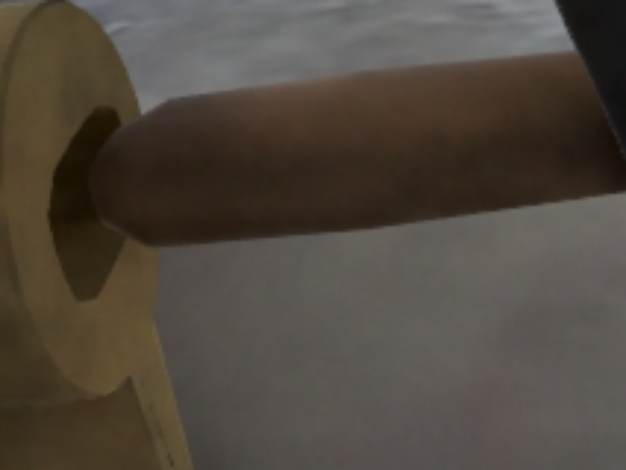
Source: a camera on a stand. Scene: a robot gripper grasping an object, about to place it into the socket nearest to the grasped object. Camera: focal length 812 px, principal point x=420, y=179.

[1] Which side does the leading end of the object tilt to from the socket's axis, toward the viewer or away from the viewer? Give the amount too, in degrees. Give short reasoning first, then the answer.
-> If it were straight, the object would be seen about 71° from end-on
It's seen about 66° from end-on
Its rear end leans 71 - 66 = 5° toward the viewer, so its leading end points away from the viewer
So: 5 degrees away

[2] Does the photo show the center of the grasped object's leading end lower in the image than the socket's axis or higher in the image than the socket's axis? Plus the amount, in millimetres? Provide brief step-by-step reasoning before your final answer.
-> Leading end at x=115, y=175, socket at x=98, y=197
Gap along the axis ≈ 1.6 mm
Pushed straight in, it lands at x=101, y=176
Its miss has a component of 20.4 px toward the top of the picture
Scale that way ≈ 8.91 px/mm
Offset = 20.4 / 8.91 = 2.3 mm
So: 2.3 mm higher

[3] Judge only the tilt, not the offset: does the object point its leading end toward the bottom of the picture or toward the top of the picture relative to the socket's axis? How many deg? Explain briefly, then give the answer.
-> Leading end at x=115, y=175
50 mm back along its center line: x=558, y=124
If it were straight, that would be at x=553, y=132
The difference has a component of 7.0 px toward the top of the picture
At about 8.91 px/mm, that's 7.0 / 8.91 = 0.8 mm
Its rear end leans asin(0.8 / 50) = 1° that way, so its leading end points toward the bottom of the picture
So: 1 degree down

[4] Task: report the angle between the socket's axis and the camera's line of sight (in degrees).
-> 70

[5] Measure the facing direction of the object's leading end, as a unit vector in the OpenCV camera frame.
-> [-0.99, 0.11, 0.06]

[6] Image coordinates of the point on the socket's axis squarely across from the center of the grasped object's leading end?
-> x=113, y=195

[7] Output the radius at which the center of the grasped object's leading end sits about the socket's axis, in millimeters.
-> 2.8
